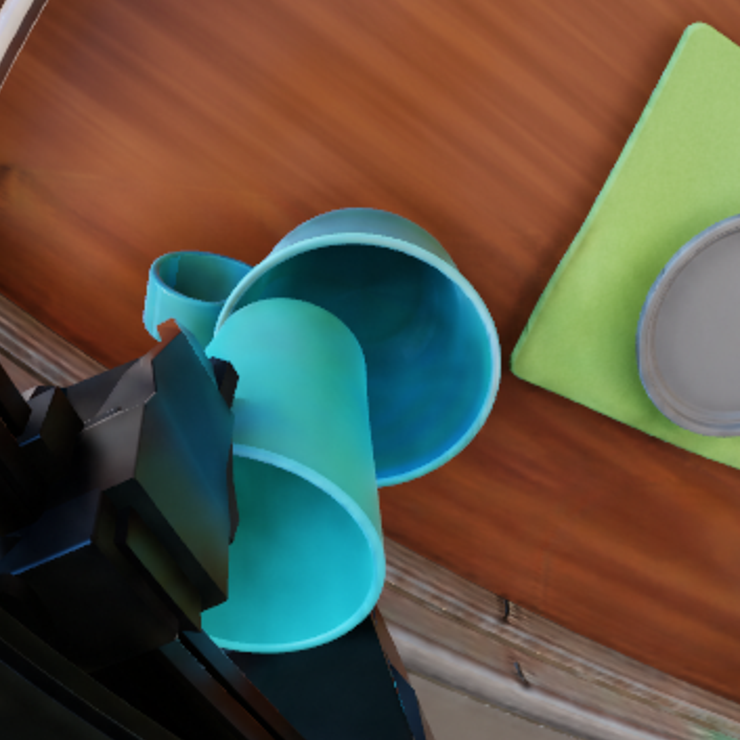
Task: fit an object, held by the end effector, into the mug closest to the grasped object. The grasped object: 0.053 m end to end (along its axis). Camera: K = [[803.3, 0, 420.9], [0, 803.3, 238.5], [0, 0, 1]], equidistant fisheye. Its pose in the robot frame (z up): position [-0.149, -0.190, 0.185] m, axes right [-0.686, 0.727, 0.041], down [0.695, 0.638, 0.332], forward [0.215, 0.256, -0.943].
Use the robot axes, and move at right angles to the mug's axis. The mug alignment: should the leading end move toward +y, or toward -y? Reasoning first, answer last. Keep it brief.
Move to the right ≈ 13.2 mm, along [-0.55, 0.84, 0.00]
Move away from the viewer ≈ 1.9 mm, along [0.84, 0.55, 0.00]
y: 13.2 × 0.84 + 1.9 × 0.55 = 12.1 mm
Answer: +y
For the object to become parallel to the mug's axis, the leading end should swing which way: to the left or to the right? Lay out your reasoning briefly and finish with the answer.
Leading end at [288, 365]
50 mm back along its center line: [238, 547]
If it were straight, that would be at [251, 533]
The difference has a component of 12.4 px to the left
At about 7.1 px/mm, that's 12.4 / 7.1 = 1.7 mm
Its back end leans asin(1.7 / 50) = 2° that way, so its leading end points to the right
Answer: left
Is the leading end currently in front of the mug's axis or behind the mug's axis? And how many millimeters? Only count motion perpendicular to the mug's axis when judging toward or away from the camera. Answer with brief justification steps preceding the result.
Leading end at [288, 365], mug at [355, 373]
Gap along the axis ≈ 4.1 mm
Pushed straight in, it lands at [290, 355]
Its miss has a component of 8.4 px toward the viewer
Scale that way ≈ 4.42 px/mm
Offset = 8.4 / 4.42 = 1.9 mm
Answer: in front, 1.9 mm
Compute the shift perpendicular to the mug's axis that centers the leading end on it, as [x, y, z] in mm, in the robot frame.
[-5.6, 12.1, 0.0]
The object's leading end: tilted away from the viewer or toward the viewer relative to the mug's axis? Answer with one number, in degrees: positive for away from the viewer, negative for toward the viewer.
-4
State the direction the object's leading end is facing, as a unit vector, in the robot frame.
[-0.07, -0.01, -1.00]
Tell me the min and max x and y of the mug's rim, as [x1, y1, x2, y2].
[220, 245, 491, 482]
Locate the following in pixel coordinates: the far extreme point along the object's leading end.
[281, 426]
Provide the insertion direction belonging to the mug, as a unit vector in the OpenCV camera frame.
[-0.04, -0.33, 0.94]
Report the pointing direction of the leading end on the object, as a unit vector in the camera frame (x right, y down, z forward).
[0.01, -0.38, 0.92]
